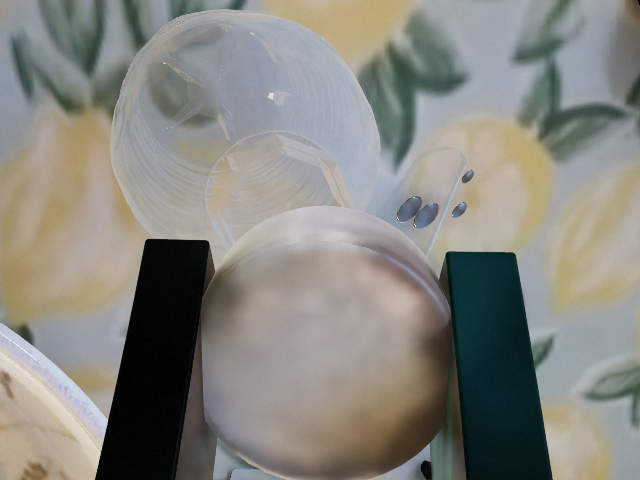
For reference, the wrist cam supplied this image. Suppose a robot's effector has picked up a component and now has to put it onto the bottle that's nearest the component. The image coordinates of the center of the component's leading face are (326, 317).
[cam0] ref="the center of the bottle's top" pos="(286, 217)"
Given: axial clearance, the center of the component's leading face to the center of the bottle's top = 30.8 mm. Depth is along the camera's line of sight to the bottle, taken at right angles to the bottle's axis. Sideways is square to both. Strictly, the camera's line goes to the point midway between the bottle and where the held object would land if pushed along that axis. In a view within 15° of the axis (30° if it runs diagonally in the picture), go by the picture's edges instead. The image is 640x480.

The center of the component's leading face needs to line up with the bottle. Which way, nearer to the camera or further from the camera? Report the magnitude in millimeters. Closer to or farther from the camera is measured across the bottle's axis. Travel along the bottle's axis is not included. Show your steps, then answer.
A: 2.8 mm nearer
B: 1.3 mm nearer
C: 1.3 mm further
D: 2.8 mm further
Leading end at (326, 317), bottle at (286, 217)
Gap along the axis ≈ 30.8 mm
Pushed straight on, it lands at (285, 237)
Its miss has a component of 16.8 px further from the camera
Scale that way ≈ 5.93 px/mm
Offset = 16.8 / 5.93 = 2.8 mm
Answer: A
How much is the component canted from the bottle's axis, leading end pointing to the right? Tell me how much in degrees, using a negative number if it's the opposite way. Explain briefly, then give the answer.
Leading end at (326, 317)
10 mm back along its center line: (325, 355)
If it were straight, that would be at (346, 356)
The difference has a component of 17.9 px to the left
At about 9.45 px/mm, that's 17.9 / 9.45 = 1.9 mm
Its back end leans asin(1.9 / 10) = 11° that way, so its leading end points to the right
Answer: 11
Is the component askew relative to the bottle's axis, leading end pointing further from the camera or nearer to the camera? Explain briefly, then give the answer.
Leading end at (326, 317)
10 mm back along its center line: (325, 355)
If it were straight, that would be at (346, 356)
The difference has a component of 9.8 px nearer to the camera
At about 8.2 px/mm, that's 9.8 / 8.2 = 1.2 mm
Its back end leans asin(1.2 / 10) = 7° that way, so its leading end points further from the camera
Answer: Further
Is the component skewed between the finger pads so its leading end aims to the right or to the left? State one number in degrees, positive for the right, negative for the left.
0
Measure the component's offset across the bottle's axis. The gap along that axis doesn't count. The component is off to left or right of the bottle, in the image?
Left
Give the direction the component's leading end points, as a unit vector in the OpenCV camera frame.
[0.02, -0.30, 0.95]
